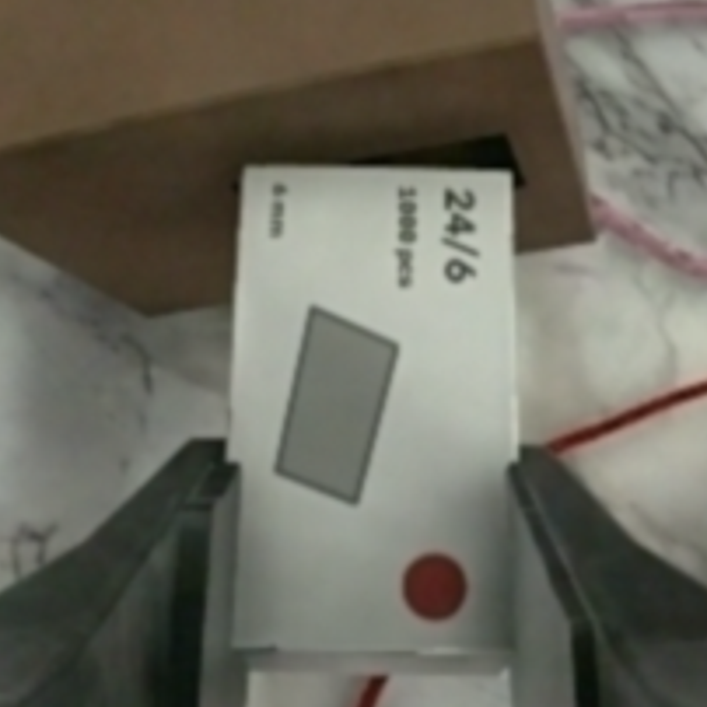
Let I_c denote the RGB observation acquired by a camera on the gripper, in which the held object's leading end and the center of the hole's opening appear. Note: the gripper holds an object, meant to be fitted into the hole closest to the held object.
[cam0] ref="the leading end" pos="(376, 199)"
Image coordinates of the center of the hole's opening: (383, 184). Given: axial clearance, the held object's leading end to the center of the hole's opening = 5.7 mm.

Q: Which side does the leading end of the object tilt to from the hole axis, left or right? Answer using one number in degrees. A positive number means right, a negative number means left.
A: 7

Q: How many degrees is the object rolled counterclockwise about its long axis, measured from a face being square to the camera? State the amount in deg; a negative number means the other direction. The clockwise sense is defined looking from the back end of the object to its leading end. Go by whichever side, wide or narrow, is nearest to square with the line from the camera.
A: 0

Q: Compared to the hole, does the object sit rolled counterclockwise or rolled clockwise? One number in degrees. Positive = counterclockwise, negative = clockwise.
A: -15

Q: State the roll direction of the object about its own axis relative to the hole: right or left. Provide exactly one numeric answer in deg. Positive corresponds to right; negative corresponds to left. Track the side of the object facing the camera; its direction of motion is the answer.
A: 15

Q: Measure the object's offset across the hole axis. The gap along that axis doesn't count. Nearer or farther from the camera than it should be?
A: nearer

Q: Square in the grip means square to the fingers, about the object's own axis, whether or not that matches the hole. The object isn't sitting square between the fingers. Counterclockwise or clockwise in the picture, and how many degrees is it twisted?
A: Clockwise, 2°

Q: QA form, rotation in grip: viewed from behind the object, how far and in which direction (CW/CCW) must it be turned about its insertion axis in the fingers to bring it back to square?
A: 2° CCW

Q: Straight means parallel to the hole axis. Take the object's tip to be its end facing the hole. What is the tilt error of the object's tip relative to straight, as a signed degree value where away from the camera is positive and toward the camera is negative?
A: +9°

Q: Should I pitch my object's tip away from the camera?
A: No.
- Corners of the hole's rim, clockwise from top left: (228, 185), (505, 133), (527, 186), (277, 230)
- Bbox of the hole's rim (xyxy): [228, 133, 527, 230]
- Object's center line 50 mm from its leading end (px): (368, 620)
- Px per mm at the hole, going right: 7.9
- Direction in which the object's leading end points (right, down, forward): [0.02, -0.96, 0.29]
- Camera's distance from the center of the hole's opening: 17.0 cm
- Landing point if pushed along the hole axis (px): (371, 155)
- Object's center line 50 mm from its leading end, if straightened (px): (424, 625)
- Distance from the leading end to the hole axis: 10.6 mm
